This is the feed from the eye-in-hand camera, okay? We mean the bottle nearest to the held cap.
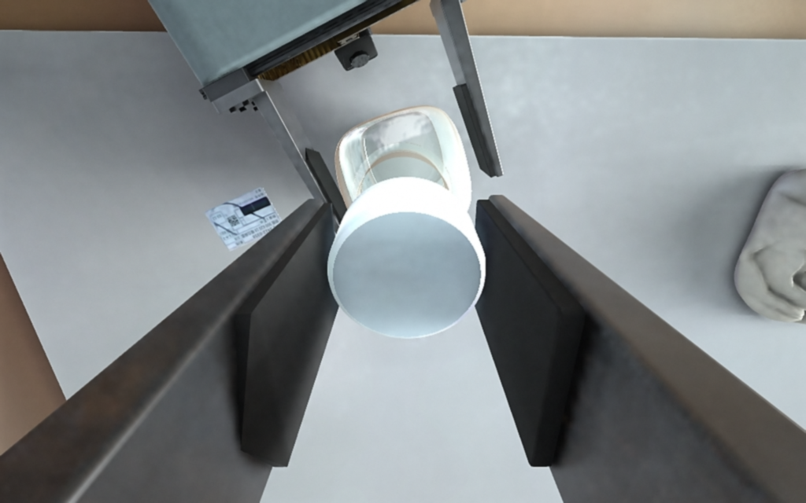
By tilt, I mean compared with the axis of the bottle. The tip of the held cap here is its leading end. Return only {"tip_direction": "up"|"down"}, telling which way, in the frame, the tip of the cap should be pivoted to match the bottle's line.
{"tip_direction": "down"}

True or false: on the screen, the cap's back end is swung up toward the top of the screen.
False

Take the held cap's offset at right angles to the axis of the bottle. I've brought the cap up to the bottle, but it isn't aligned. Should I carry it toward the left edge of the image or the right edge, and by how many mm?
The left edge, 1 mm

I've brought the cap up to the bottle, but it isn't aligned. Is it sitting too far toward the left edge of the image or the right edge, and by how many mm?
The right edge, 1 mm

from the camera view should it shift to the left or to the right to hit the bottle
to the left

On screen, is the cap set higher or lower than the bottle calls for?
lower

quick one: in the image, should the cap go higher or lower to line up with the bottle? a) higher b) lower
a
